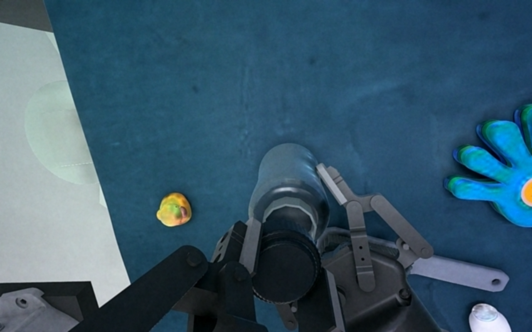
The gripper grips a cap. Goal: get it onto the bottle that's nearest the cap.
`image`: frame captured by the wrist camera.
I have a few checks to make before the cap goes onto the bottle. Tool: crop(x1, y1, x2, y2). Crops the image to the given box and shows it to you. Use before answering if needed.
crop(190, 170, 350, 330)
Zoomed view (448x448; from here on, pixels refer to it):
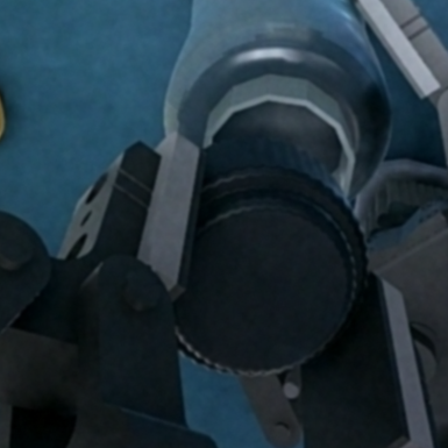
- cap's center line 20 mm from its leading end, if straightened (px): (241, 301)
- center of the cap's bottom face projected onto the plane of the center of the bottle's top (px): (252, 162)
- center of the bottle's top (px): (275, 165)
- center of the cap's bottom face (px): (246, 234)
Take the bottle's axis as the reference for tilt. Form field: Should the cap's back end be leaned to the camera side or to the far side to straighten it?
The back end should be leaned 6° to the far side.
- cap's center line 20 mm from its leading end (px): (260, 290)
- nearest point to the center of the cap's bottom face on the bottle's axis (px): (274, 237)
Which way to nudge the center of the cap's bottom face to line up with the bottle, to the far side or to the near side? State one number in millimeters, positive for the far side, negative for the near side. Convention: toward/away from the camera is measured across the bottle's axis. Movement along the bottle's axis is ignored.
0.3
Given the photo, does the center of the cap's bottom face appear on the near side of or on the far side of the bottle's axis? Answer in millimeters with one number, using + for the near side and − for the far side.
0.3
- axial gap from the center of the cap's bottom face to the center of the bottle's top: 28.6 mm
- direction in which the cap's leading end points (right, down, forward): [-0.08, -0.18, 0.98]
